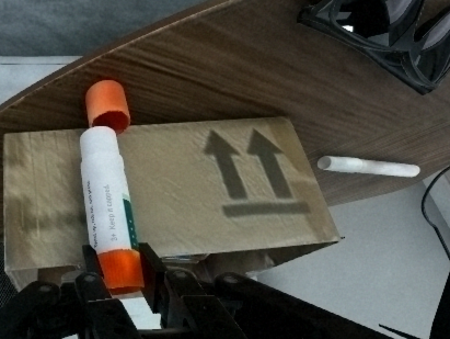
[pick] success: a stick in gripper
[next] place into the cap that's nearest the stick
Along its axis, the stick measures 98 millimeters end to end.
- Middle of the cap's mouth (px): (109, 124)
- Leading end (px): (97, 138)
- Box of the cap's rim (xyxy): [91, 111, 128, 136]
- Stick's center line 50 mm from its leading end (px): (108, 208)
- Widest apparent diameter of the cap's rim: 38 px
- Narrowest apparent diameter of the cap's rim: 24 px
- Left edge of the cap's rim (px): (91, 129)
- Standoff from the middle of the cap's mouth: 0.62 cm
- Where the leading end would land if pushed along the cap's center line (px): (96, 130)

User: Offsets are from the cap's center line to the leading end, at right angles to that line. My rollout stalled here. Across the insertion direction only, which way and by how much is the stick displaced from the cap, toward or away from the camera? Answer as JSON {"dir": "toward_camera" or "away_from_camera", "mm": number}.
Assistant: {"dir": "away_from_camera", "mm": 3.0}

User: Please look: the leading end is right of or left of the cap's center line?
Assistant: Left

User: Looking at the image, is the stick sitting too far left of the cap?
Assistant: Yes
